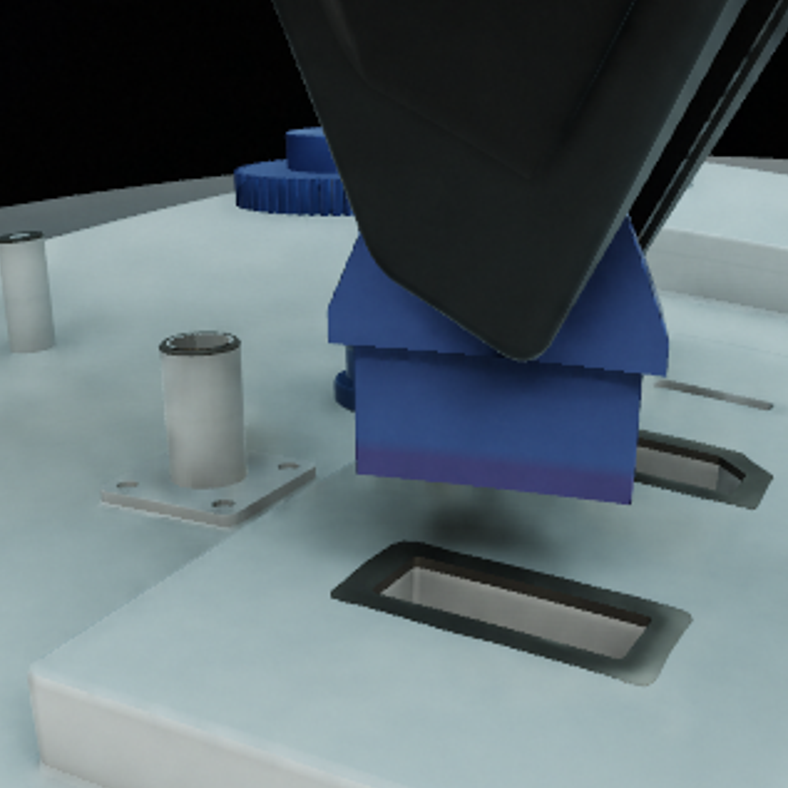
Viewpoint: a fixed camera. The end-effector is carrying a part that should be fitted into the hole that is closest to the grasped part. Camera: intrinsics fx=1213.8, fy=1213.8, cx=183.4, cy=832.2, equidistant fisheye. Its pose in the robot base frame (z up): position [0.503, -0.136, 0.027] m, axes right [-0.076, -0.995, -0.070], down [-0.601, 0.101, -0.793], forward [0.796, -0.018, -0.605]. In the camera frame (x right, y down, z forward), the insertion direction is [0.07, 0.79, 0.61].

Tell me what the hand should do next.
Roll the part 19 degrees clockwise, as seen from its top. Move the part 2 mm right and 1 mm to the near side. Then slide it straight in.
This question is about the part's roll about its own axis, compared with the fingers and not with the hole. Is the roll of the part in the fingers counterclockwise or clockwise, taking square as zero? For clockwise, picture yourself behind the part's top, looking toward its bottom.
counterclockwise
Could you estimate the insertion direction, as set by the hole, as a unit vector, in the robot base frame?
[0.00, 0.00, -1.00]
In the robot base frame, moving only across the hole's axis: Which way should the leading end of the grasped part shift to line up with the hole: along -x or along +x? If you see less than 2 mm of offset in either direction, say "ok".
ok
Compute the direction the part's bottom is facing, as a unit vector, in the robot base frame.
[0.02, 0.01, -1.00]
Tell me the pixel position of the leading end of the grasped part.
[496, 471]
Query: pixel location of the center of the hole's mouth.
[511, 603]
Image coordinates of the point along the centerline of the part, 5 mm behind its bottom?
[500, 403]
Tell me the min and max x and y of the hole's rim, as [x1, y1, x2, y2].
[367, 555, 654, 661]
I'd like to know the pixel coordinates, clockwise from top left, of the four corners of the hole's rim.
[367, 591], [414, 555], [654, 617], [622, 661]
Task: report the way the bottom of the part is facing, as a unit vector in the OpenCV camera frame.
[0.06, 0.78, 0.62]
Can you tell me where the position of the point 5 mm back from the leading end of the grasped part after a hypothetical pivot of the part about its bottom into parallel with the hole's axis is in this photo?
[499, 403]
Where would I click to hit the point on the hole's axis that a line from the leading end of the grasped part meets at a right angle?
[519, 479]
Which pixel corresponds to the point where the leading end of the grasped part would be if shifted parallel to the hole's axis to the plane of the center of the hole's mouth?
[490, 594]
